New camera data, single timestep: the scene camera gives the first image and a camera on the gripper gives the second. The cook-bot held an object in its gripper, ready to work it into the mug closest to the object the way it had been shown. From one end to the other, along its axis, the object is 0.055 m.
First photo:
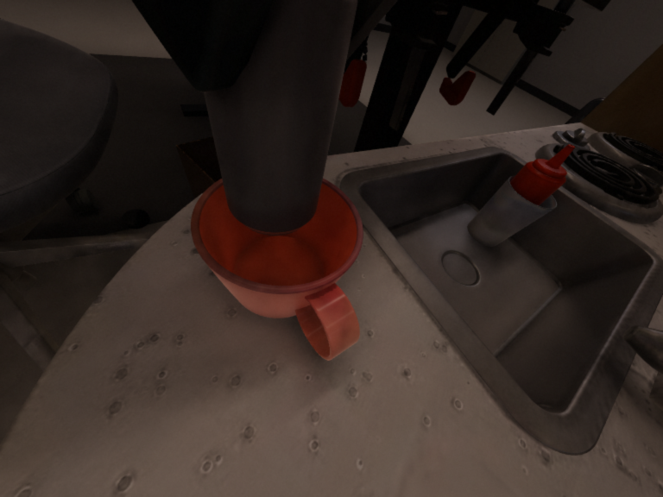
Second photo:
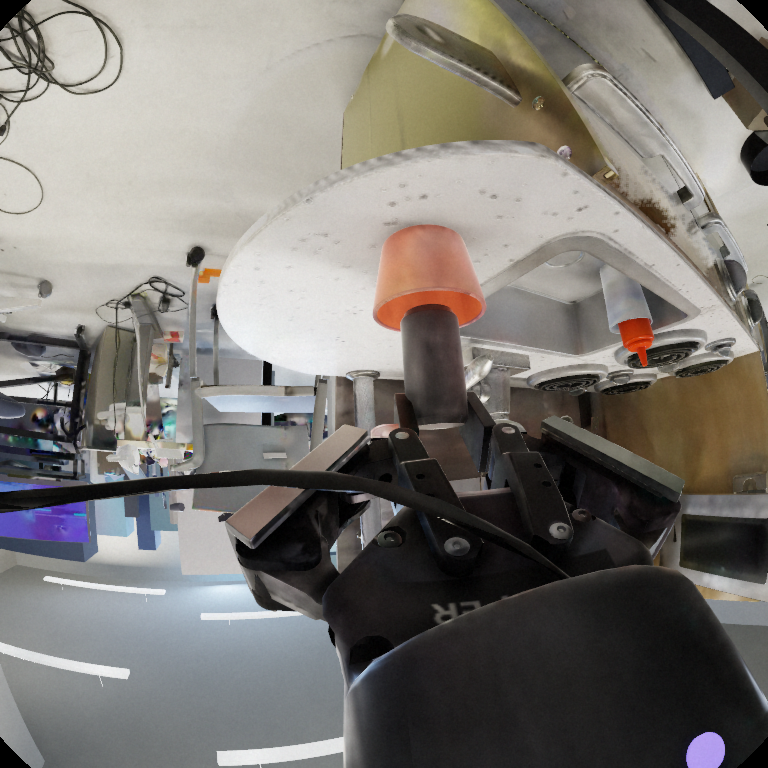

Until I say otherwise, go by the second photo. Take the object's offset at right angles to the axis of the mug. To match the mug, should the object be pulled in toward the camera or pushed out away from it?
Pushed out
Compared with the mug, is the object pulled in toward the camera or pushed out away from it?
Pulled in
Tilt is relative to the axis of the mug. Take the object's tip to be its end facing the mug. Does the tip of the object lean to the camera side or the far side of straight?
It leans to the far side, by 1.5°.
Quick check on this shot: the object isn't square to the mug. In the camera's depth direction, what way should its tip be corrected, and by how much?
Toward the camera, 1.5°
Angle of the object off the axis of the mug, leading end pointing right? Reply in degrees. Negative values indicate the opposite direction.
-0.9
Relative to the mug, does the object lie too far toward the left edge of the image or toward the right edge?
It lies too far toward the left edge.
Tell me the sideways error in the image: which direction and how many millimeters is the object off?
Left, 0.7 mm
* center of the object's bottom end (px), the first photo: [274, 209]
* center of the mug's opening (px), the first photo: [284, 216]
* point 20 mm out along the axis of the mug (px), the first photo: [288, 165]
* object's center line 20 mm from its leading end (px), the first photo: [274, 154]
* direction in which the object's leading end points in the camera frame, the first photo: [-0.20, 0.60, 0.77]
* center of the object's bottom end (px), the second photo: [428, 314]
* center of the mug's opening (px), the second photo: [429, 314]
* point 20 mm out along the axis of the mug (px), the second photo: [433, 352]
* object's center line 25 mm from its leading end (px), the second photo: [433, 363]
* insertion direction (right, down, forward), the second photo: [-0.04, -0.98, 0.21]
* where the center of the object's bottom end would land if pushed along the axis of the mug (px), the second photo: [428, 311]
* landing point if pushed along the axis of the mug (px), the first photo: [274, 212]
